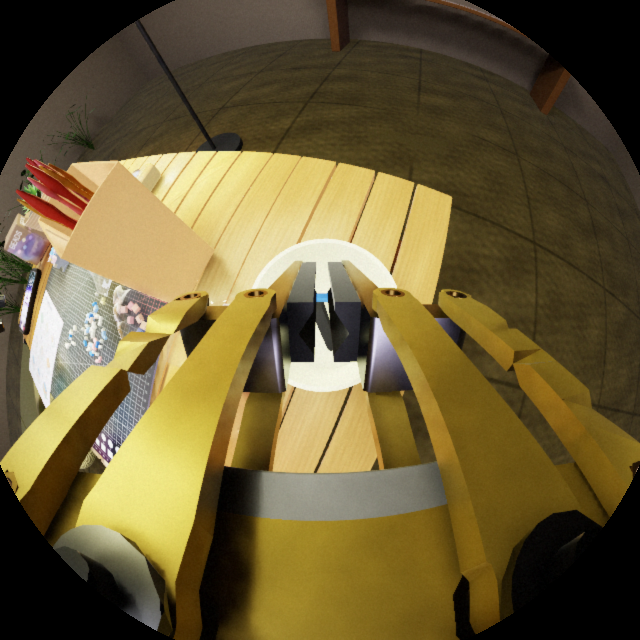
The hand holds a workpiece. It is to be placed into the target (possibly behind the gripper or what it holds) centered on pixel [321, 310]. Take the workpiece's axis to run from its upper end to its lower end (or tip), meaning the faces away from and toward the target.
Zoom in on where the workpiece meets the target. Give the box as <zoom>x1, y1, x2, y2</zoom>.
<zoom>250, 110, 520, 380</zoom>
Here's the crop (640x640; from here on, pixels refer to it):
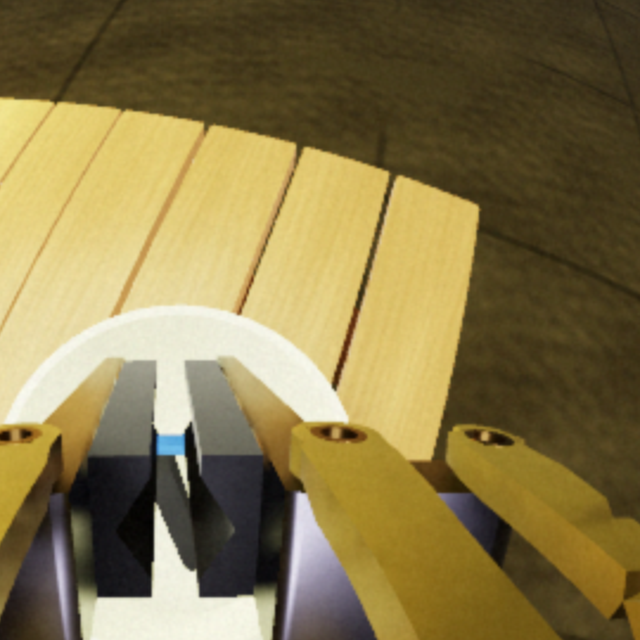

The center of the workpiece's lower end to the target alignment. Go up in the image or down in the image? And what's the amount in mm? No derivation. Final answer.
5 mm down
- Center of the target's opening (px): [170, 474]
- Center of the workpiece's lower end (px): [170, 446]
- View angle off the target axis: 14°
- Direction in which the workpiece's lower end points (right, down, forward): [0.01, 0.18, 0.98]
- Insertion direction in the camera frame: [0.10, 0.17, 0.98]

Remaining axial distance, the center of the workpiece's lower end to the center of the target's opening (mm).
Can't tell exactly when looking along the axis: probably 0 to 11 mm. A side view would help.
